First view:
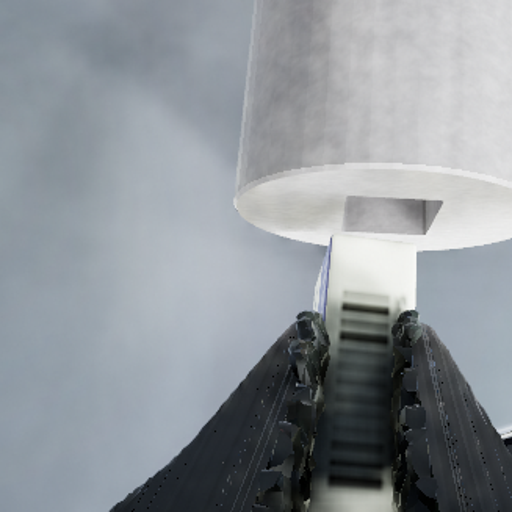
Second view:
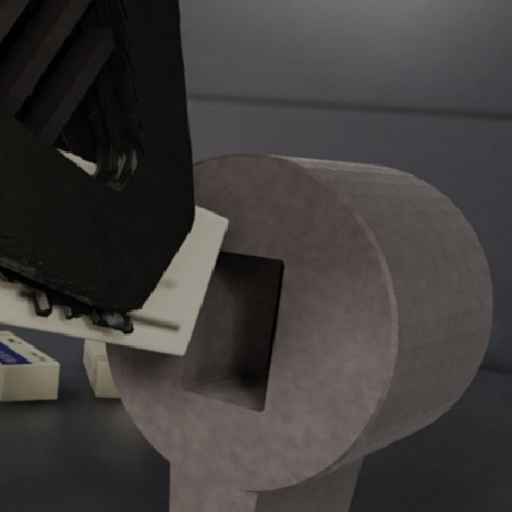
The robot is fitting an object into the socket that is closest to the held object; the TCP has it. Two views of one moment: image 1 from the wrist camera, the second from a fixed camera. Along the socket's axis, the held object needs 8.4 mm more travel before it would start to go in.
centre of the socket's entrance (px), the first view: [389, 217]
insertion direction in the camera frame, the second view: [0.66, -0.17, 0.73]
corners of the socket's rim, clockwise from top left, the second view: [197, 246], [285, 260], [263, 413], [180, 389]
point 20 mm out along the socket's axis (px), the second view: [134, 345]
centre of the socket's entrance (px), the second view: [230, 329]
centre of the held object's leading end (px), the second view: [174, 278]
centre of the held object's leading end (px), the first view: [363, 264]

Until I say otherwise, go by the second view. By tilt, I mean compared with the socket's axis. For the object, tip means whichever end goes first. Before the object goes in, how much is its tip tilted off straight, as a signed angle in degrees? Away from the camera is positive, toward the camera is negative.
+2°

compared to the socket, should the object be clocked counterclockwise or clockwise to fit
counterclockwise

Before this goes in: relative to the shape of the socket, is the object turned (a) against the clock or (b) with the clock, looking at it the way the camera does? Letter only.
b

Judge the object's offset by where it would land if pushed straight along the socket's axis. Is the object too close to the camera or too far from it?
Too far

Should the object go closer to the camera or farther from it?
Closer

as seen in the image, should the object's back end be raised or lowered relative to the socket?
it should be lowered.

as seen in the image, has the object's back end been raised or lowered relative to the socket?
it's been raised.
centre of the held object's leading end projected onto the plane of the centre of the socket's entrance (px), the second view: [211, 275]
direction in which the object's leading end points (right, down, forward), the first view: [0.04, -0.83, 0.55]
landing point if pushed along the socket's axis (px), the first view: [365, 203]

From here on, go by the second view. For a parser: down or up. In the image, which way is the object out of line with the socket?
up

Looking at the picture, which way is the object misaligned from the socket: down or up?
Up
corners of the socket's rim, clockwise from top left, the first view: [346, 195], [444, 200], [425, 235], [341, 231]
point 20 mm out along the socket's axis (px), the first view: [384, 362]

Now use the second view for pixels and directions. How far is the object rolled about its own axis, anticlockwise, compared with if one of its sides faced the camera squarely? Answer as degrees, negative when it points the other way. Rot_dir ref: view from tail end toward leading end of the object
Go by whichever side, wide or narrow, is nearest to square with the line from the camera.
-1
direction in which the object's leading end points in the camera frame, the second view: [0.65, 0.05, 0.76]

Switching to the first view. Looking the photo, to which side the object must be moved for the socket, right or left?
Right

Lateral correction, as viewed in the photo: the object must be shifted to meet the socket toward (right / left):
Right

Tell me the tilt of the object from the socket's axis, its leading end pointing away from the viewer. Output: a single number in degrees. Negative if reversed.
13
